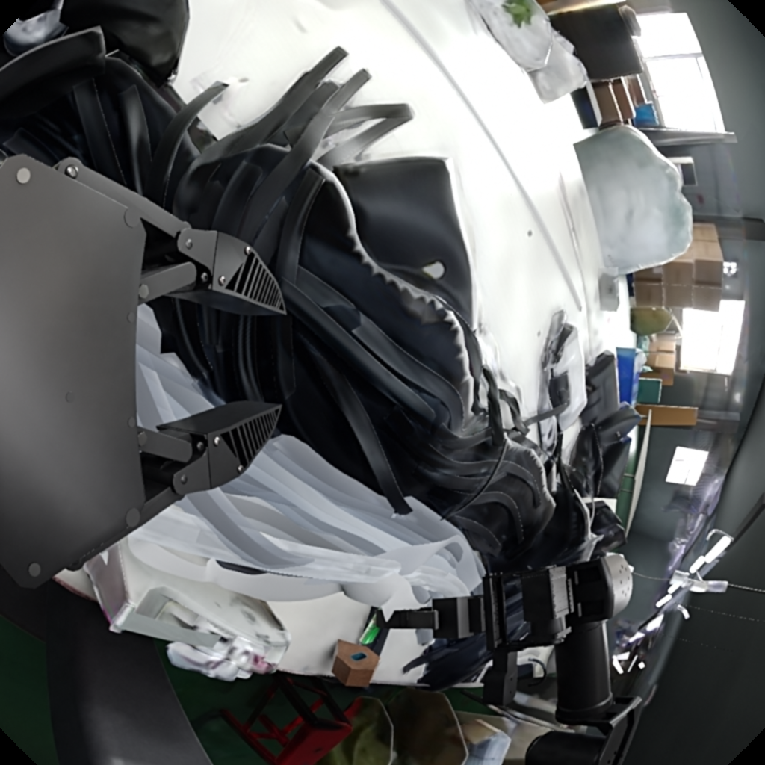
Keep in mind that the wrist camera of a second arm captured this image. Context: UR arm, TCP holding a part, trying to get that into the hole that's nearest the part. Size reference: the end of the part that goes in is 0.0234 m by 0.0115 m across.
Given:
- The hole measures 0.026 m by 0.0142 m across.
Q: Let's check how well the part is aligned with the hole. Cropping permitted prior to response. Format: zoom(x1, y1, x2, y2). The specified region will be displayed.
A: zoom(300, 600, 400, 700)
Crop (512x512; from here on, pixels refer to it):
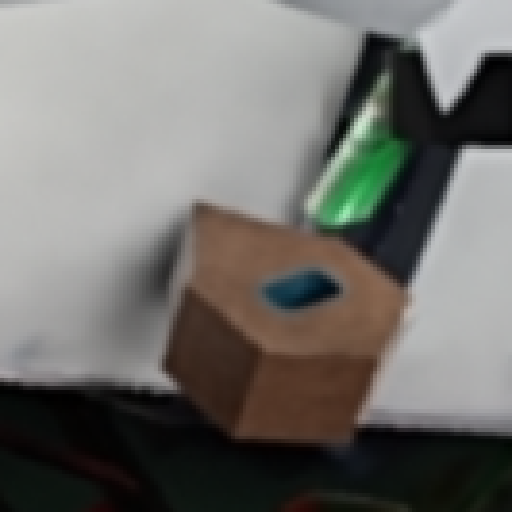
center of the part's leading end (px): x=333, y=216
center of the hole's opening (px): x=302, y=290
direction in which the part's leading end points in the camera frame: [-0.44, 0.88, -0.17]
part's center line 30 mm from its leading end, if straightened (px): x=358, y=142
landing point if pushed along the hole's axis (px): x=309, y=287

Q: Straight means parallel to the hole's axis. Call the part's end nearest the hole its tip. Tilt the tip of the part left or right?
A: Right

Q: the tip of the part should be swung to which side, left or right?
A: right

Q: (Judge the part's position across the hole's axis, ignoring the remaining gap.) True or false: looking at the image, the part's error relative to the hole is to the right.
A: True

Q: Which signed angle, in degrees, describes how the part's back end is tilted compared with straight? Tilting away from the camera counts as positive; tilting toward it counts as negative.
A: +6°

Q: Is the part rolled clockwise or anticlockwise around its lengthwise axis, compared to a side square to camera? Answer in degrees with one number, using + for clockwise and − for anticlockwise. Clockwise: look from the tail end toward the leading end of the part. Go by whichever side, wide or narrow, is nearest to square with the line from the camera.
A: +24
